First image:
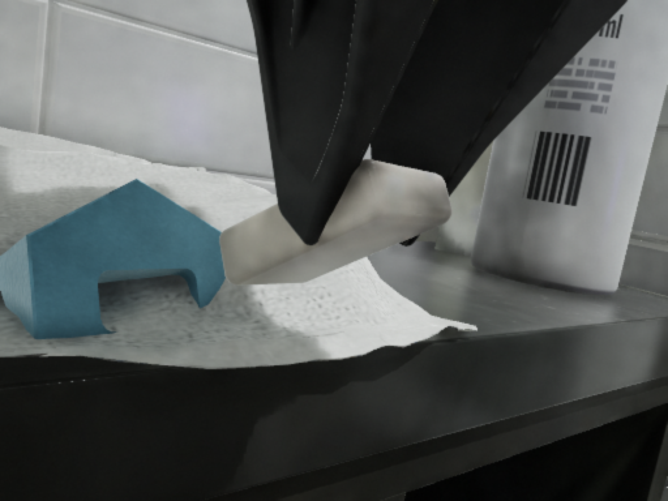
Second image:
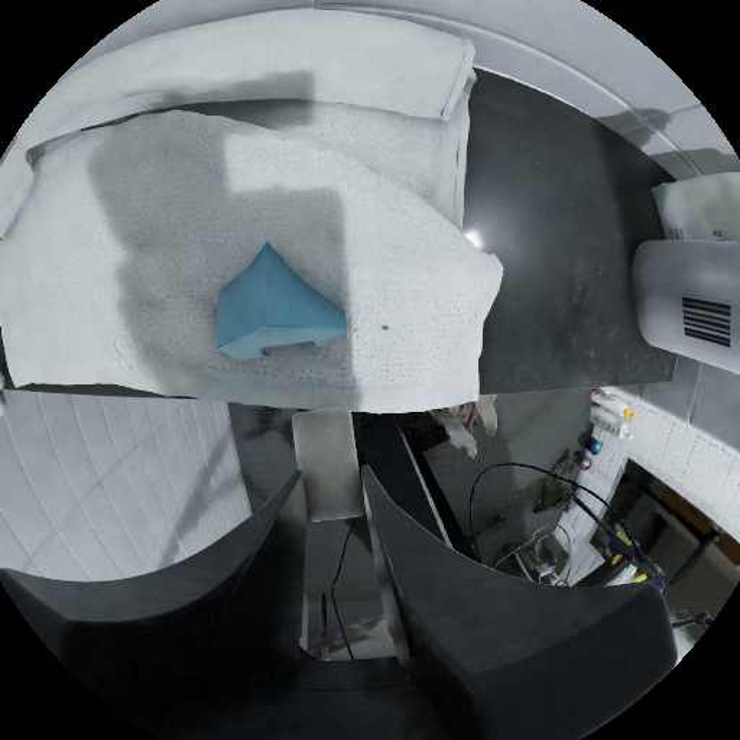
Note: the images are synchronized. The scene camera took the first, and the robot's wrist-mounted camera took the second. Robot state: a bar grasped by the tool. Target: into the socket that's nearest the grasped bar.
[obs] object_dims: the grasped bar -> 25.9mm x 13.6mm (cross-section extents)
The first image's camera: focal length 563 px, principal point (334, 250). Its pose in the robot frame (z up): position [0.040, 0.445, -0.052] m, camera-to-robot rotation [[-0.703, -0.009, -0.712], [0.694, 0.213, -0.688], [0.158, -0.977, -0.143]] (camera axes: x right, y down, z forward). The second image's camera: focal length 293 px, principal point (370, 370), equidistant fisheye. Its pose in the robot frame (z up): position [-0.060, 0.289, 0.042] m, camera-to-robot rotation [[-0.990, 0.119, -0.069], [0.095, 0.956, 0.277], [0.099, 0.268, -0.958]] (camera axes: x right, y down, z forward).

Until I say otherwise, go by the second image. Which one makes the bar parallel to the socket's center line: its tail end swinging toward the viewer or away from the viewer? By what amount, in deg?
Away, 2.8 deg
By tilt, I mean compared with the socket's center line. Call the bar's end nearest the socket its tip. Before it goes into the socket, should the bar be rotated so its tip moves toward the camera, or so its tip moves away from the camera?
It should be rotated so its tip moves toward the camera.
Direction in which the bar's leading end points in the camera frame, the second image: [-0.15, -0.96, 0.22]
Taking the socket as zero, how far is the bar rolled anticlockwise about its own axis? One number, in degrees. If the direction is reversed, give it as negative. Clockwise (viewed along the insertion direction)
-1.0
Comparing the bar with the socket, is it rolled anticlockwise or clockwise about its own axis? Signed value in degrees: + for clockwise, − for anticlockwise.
+1.0
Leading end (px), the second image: (321, 410)
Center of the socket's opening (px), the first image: (152, 298)
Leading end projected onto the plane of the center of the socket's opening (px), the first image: (195, 284)
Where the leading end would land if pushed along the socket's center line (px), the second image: (314, 343)
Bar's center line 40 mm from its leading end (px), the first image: (383, 203)
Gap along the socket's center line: 30 mm
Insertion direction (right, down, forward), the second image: [-0.13, -0.98, 0.18]
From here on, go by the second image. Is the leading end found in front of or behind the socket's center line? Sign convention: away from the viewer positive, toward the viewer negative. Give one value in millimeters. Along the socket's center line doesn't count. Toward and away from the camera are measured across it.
-5
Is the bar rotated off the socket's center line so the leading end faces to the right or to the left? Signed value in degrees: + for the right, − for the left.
-0.4
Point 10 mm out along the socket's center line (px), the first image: (170, 290)
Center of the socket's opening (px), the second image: (287, 349)
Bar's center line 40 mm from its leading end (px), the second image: (334, 500)
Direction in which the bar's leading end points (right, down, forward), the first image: [-0.69, 0.29, 0.66]
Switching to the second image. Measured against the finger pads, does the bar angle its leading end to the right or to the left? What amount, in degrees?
Left, 3.4 deg
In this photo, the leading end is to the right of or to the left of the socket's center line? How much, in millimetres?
Right, 13 mm
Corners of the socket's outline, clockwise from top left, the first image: (95, 270), (194, 268), (202, 322), (102, 333)
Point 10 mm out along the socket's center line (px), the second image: (289, 369)
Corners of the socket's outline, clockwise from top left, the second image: (254, 348), (314, 340), (318, 349), (264, 356)
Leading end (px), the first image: (260, 259)
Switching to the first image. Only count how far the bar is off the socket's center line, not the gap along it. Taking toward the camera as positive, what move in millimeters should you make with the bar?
14 mm
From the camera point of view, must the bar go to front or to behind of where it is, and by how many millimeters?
To front, 14 mm
